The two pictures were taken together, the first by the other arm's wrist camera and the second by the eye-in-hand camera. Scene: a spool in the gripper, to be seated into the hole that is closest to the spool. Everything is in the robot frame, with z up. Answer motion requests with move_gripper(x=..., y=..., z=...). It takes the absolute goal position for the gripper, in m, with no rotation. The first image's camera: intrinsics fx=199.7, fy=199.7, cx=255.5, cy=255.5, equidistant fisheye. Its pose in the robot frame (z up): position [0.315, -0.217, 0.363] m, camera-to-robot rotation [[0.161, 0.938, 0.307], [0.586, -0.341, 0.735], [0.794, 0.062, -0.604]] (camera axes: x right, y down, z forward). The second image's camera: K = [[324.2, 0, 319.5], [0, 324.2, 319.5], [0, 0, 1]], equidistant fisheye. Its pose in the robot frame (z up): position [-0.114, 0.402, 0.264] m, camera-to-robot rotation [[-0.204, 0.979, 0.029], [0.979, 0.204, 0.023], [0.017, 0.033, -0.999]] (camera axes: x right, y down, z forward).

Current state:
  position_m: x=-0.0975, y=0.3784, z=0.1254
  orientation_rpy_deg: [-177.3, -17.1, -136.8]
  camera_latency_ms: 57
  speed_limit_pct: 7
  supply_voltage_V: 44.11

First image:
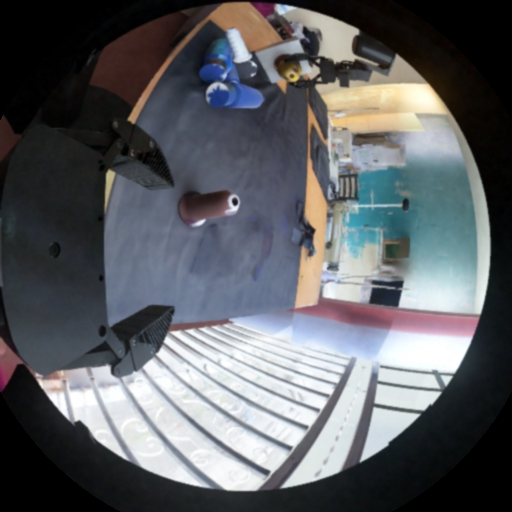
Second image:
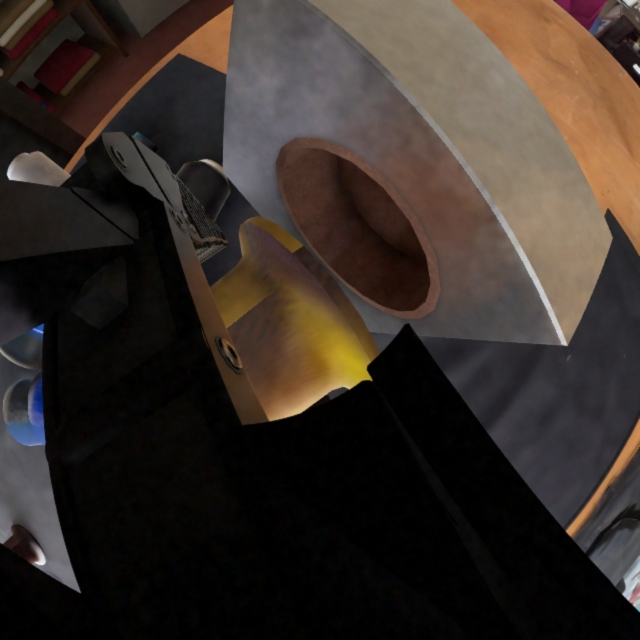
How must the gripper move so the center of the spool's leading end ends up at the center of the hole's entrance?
move_gripper(x=-0.1307, y=0.3877, z=0.1184)

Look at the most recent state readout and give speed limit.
7%
